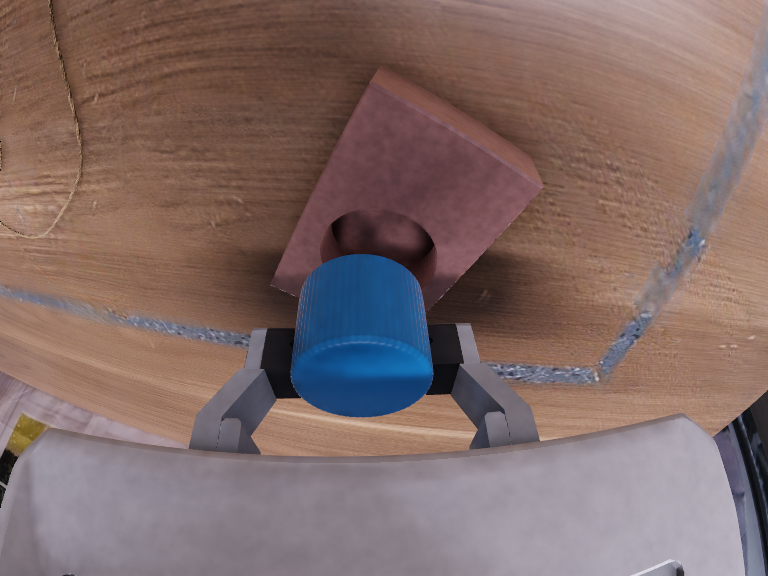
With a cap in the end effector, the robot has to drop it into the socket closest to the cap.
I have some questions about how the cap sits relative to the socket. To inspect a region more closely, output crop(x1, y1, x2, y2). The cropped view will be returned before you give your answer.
crop(220, 180, 560, 520)
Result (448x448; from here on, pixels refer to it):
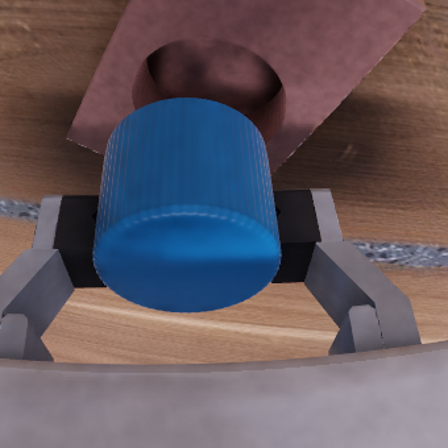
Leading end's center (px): [186, 161]
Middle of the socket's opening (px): [208, 103]
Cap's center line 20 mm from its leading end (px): [186, 222]
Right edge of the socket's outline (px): [284, 119]
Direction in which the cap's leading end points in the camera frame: [-0.05, -0.68, 0.73]
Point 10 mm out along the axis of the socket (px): [203, 126]
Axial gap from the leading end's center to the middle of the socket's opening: 26.3 mm
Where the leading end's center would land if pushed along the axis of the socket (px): [200, 97]
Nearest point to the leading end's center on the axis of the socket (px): [195, 168]
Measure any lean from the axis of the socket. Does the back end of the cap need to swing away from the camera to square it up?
Yes
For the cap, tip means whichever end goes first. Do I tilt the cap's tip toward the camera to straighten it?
Yes.
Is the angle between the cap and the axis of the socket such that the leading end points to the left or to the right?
Left
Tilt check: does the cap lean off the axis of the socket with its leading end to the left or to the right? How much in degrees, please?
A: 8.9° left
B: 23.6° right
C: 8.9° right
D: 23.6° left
A
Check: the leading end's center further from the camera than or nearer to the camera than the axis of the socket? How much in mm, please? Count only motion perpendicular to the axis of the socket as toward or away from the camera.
1.8 mm nearer
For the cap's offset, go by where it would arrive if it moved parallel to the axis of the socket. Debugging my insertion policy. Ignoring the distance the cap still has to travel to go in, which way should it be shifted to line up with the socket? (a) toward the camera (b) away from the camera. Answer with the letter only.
b
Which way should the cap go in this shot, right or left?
It should go right.
